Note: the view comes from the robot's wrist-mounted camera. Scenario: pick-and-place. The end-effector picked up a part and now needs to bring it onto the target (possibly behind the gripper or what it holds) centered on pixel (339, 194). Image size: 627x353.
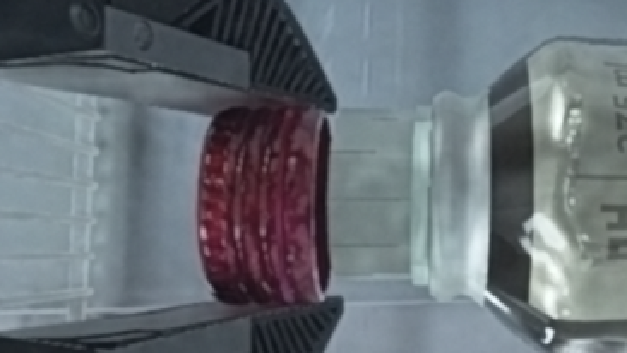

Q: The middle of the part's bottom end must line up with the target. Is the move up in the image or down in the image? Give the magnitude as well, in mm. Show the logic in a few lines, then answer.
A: Leading end at (326, 204), target at (339, 194)
Gap along the axis ≈ 2.6 mm
Pushed straight on, it lands at (341, 204)
Its miss has a component of 10.3 px down in the image
Scale that way ≈ 5.16 px/mm
Offset = 10.3 / 5.16 = 2.0 mm
=> Up, 2.0 mm
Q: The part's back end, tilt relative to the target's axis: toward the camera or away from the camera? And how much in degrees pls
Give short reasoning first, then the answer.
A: Leading end at (326, 204)
10 mm back along its center line: (271, 205)
If it were straight, that would be at (271, 204)
The difference has a component of 0.3 px toward the camera
At about 1.01 px/mm, that's 0.3 / 1.01 = 0.3 mm
Its back end leans asin(0.3 / 10) = 2° that way, so its leading end points away from the camera
=> Toward, 2°
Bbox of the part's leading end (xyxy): [315, 107, 336, 303]
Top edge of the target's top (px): (340, 108)
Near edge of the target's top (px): (327, 193)
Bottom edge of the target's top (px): (337, 281)
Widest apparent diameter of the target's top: 173 px
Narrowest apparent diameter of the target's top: 21 px
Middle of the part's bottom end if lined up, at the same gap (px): (324, 194)
